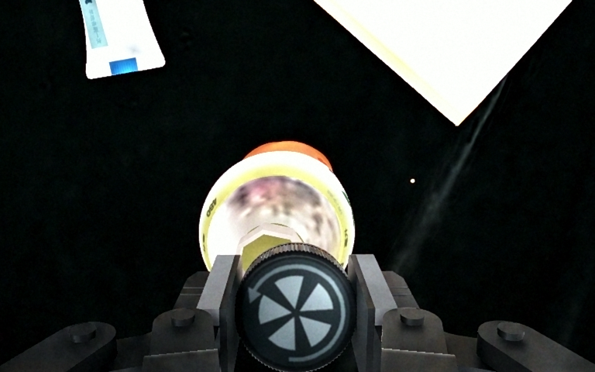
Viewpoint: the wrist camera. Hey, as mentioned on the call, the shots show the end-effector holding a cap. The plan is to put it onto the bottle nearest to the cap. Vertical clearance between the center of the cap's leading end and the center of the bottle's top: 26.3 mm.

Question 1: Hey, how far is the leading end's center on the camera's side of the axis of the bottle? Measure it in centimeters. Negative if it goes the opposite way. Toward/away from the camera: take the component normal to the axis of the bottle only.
-0.05

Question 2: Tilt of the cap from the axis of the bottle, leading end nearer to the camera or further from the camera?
further

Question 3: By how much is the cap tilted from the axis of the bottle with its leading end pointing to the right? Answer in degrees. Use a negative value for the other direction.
0
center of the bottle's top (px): (270, 268)
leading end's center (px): (295, 298)
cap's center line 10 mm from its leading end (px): (295, 306)
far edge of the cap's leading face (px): (289, 354)
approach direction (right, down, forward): [0.00, -0.12, 0.99]
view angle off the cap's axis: 13 degrees
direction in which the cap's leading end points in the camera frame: [-0.01, -0.02, 1.00]
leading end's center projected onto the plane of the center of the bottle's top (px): (296, 272)
